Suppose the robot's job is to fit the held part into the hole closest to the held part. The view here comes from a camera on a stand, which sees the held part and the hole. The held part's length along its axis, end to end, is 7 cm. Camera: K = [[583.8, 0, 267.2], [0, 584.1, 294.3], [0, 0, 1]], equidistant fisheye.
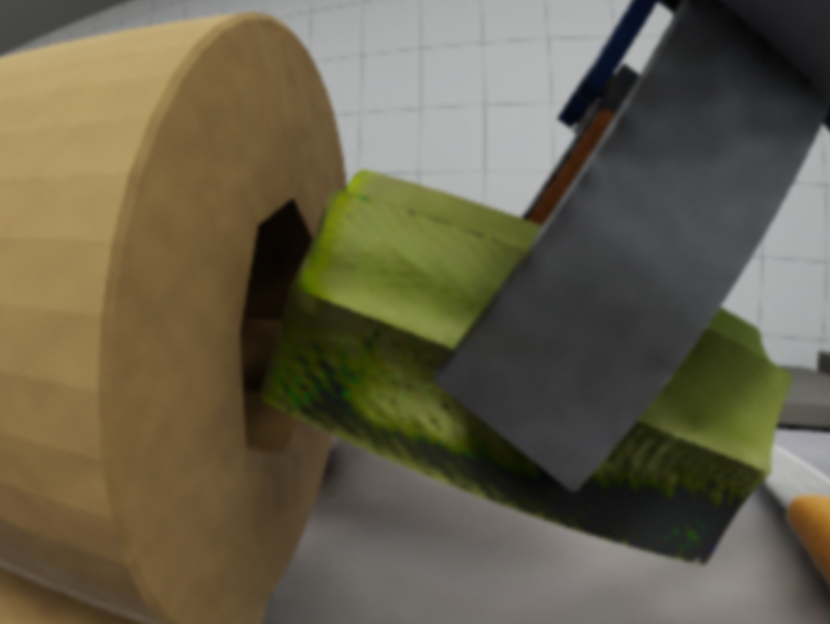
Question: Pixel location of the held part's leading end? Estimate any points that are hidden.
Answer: (313, 291)

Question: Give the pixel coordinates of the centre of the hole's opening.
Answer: (286, 331)

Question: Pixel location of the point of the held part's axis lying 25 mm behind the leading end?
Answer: (470, 350)

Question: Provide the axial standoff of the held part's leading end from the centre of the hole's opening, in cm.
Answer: 0.6

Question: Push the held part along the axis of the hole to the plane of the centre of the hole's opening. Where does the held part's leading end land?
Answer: (278, 288)

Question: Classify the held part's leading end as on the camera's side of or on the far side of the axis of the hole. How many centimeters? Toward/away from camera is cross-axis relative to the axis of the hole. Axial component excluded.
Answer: 0.6 cm to the camera's side

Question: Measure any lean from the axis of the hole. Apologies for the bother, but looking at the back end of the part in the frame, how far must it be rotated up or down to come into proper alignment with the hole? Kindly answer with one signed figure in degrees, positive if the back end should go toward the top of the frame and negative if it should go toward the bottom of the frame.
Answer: +16.4°

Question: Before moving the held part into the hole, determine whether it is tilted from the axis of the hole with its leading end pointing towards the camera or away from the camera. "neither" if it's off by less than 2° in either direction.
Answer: Towards

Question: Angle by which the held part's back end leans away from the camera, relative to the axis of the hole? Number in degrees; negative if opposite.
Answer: 5.5

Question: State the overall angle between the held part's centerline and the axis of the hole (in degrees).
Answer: 17.2
